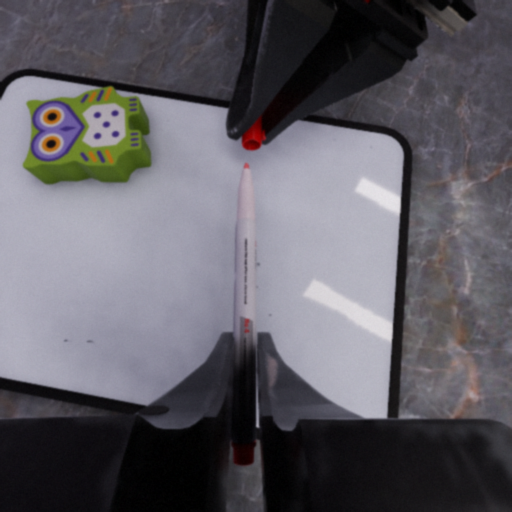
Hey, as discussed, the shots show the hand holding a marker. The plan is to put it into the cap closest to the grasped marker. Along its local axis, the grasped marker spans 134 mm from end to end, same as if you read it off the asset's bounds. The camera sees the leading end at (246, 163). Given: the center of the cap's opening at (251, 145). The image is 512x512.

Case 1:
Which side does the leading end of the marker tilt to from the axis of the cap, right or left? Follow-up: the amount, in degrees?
0°

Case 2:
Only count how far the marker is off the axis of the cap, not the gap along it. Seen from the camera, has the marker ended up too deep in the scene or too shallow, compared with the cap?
Too shallow

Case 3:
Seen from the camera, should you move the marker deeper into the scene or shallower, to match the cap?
Deeper

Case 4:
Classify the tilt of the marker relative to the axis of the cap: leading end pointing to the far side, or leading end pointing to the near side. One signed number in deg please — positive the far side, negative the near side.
+2

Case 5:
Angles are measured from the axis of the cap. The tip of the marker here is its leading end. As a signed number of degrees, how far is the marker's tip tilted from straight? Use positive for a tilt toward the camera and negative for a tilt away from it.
-2°

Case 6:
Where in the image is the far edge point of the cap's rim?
(251, 149)

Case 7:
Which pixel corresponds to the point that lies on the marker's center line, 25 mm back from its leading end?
(246, 207)

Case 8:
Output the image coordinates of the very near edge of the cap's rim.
(251, 140)

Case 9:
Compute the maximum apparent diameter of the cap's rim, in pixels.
17

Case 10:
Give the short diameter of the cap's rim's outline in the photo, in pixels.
10

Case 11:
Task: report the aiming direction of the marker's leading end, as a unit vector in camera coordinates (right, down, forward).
[0.00, -0.96, 0.29]

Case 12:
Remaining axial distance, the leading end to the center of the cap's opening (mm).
13.0 mm

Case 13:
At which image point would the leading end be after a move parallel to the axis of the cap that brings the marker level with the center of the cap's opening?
(246, 140)
